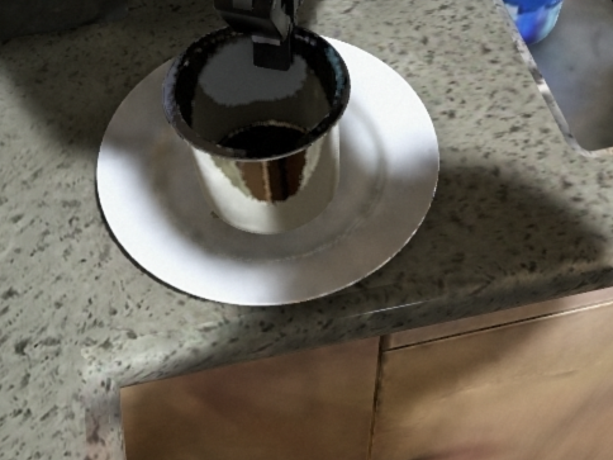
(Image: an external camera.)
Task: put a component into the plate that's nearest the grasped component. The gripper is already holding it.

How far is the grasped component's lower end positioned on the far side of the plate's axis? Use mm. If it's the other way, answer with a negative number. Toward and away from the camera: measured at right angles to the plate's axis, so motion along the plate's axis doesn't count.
-33
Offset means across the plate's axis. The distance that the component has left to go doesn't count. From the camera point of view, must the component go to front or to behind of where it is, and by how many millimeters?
To behind, 33 mm
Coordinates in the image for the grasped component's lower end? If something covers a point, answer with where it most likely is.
(270, 176)
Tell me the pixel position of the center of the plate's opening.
(264, 150)
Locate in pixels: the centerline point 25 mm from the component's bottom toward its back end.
(266, 151)
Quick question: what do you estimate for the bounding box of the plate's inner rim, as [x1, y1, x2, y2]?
[101, 36, 426, 295]
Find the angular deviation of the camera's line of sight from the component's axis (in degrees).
36.1
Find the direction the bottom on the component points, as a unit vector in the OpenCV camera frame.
[0.05, 0.58, 0.81]
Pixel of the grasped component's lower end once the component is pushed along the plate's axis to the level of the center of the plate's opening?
(271, 192)
